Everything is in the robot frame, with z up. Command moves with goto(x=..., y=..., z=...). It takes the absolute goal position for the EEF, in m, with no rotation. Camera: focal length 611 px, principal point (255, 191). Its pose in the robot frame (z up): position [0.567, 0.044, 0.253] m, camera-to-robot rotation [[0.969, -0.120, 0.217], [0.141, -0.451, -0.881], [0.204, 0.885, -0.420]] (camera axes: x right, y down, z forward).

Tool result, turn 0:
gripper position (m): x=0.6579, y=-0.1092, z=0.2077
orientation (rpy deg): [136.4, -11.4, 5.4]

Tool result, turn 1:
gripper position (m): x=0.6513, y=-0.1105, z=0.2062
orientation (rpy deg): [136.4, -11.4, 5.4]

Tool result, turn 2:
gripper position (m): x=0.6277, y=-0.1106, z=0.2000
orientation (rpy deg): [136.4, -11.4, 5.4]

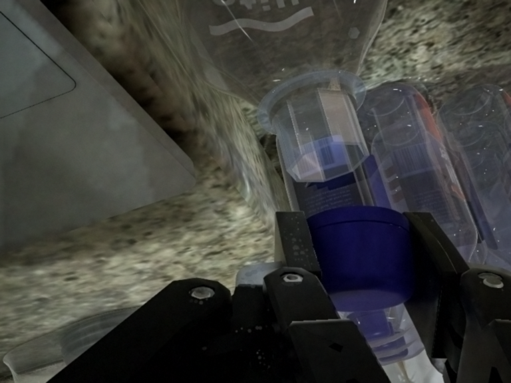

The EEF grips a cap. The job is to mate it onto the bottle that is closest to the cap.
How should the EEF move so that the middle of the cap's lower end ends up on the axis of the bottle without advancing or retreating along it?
goto(x=0.6251, y=-0.1085, z=0.2000)

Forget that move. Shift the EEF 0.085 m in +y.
goto(x=0.6277, y=-0.0256, z=0.2000)

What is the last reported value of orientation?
[136.4, -11.4, 5.4]

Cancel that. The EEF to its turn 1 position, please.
goto(x=0.6513, y=-0.1105, z=0.2062)
